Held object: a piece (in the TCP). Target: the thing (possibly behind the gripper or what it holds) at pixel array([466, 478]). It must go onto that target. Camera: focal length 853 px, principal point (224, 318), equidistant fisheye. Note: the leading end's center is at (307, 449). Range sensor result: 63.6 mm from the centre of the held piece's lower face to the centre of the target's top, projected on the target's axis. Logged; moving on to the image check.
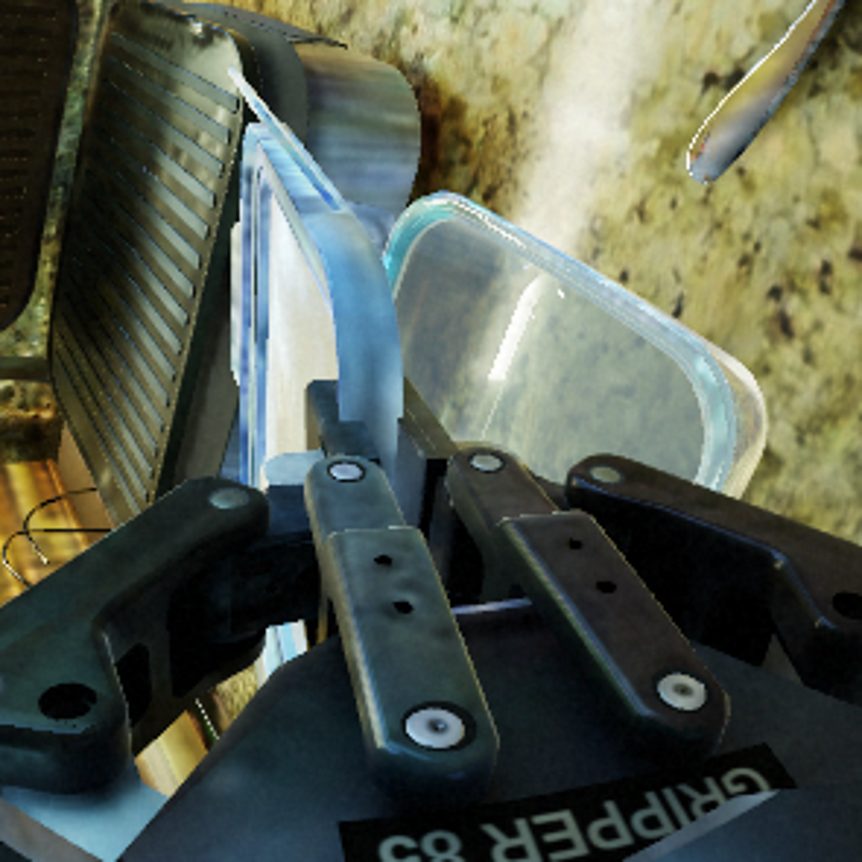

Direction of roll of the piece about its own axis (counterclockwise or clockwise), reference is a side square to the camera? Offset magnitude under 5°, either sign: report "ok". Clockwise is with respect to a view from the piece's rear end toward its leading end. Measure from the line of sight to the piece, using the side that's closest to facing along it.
Clockwise

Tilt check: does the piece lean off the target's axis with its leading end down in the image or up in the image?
Down

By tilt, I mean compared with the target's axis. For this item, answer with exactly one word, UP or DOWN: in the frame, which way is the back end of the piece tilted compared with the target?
UP

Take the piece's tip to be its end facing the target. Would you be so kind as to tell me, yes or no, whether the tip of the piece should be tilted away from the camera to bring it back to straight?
Yes

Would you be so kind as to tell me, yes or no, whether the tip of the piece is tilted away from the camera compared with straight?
No

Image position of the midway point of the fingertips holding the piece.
(356, 423)

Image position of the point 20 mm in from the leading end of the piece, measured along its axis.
(239, 453)

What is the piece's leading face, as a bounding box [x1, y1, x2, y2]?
[265, 107, 419, 858]

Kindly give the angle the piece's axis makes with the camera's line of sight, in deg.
81°

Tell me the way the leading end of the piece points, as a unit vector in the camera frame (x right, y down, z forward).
[1.00, -0.03, 0.07]

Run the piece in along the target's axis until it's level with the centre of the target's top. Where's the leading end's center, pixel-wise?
(465, 436)

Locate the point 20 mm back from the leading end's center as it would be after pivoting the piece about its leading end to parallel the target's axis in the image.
(248, 453)
